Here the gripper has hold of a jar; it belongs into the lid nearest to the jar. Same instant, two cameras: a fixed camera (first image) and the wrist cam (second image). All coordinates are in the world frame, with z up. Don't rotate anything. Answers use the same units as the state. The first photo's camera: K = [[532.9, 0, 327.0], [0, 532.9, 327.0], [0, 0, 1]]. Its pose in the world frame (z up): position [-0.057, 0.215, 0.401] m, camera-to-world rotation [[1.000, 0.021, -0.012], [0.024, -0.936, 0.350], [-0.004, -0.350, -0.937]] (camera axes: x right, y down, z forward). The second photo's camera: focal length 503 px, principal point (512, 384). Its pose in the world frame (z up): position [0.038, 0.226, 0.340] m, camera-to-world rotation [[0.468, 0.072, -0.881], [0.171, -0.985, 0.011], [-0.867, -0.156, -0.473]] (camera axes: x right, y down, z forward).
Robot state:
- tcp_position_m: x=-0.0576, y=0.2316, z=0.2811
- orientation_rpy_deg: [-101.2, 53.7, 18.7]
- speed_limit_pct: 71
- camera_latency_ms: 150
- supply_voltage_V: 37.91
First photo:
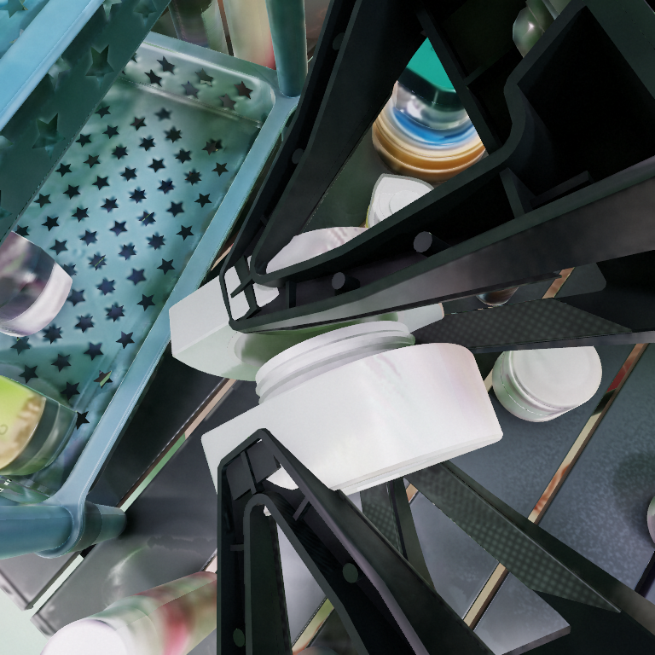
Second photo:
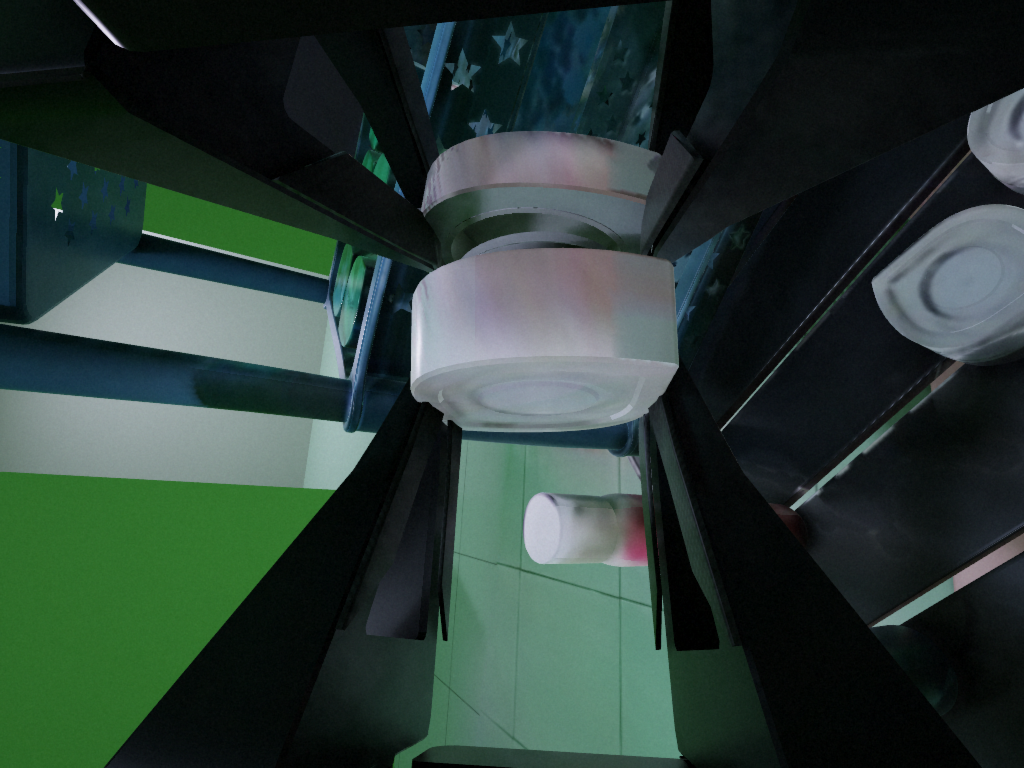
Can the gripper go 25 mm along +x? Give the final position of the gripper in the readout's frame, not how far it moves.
x=-0.0326, y=0.2316, z=0.2811
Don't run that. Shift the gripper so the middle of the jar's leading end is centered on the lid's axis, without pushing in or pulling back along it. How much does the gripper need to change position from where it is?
x=-0.0023, y=-0.0006, z=-0.0008
